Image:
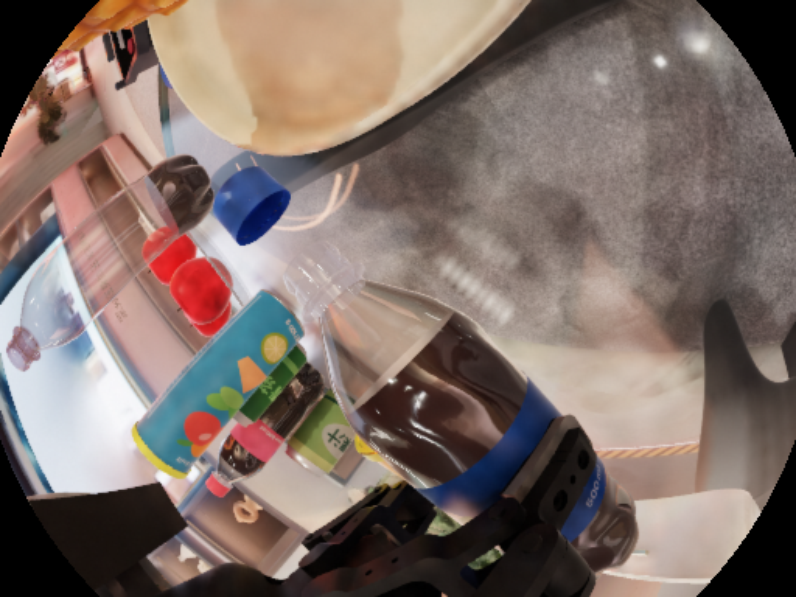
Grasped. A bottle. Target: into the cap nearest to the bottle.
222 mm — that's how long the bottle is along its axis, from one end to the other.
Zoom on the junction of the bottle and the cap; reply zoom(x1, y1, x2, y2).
zoom(180, 110, 510, 440)
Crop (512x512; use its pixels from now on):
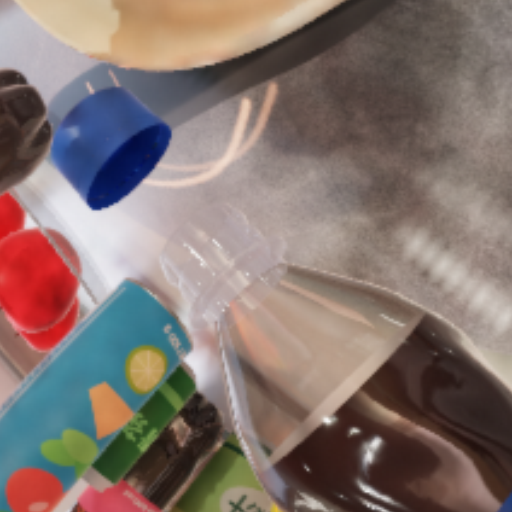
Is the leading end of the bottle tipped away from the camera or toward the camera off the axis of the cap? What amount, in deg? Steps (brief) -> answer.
If it were straight, the bottle would be seen about 80° from end-on
It's seen about 67° from end-on
Its rear end leans 80 - 67 = 13° toward the camera, so its leading end points away from the camera
Final answer: away, 13°
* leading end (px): [196, 237]
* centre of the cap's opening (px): [121, 158]
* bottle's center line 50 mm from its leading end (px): [324, 374]
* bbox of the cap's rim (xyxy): [80, 116, 160, 198]
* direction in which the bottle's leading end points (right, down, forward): [-0.70, -0.71, 0.10]
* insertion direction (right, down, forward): [-0.71, -0.69, -0.14]
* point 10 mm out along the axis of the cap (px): [144, 182]
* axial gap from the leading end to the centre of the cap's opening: 31.0 mm
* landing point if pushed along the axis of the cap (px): [122, 162]
